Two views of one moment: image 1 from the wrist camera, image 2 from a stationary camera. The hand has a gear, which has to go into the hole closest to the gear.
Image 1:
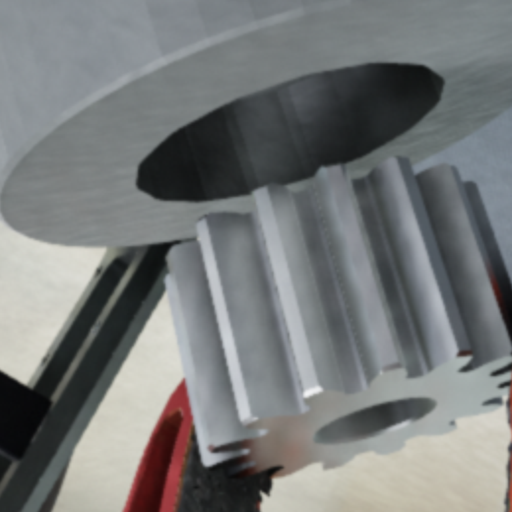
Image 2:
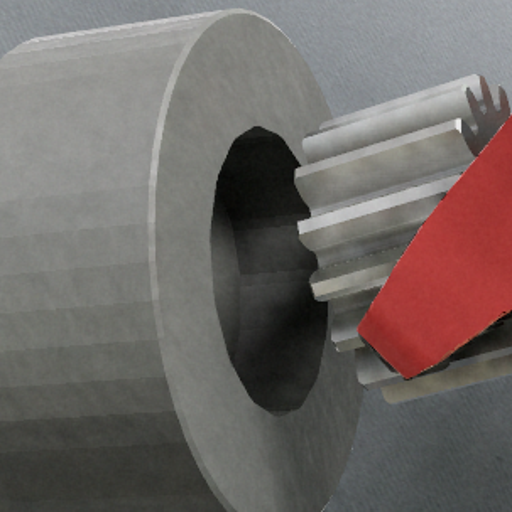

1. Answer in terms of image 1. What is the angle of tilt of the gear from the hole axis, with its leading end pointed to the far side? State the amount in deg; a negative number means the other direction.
10

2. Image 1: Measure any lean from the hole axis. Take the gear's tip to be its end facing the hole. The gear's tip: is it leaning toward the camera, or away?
away

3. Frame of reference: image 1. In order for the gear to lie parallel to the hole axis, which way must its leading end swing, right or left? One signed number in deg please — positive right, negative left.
-3

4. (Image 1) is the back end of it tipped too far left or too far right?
left
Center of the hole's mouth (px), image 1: (293, 137)
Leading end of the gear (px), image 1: (323, 236)
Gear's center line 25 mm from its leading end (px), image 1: (374, 419)
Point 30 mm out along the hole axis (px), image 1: (365, 350)
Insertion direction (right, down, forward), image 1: [-0.33, -0.90, 0.28]
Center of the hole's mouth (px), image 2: (273, 270)
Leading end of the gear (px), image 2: (360, 262)
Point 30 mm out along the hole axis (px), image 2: (465, 253)
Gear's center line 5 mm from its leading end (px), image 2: (391, 253)
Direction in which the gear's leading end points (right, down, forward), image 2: [-0.87, 0.27, 0.40]
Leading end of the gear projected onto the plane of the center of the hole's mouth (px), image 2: (271, 270)
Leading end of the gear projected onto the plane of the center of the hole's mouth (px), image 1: (290, 139)

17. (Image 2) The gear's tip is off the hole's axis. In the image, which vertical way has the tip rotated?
Down

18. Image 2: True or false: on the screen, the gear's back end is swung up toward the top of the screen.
True

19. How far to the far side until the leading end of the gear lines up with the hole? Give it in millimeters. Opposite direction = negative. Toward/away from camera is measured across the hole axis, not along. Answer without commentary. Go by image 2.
0.4
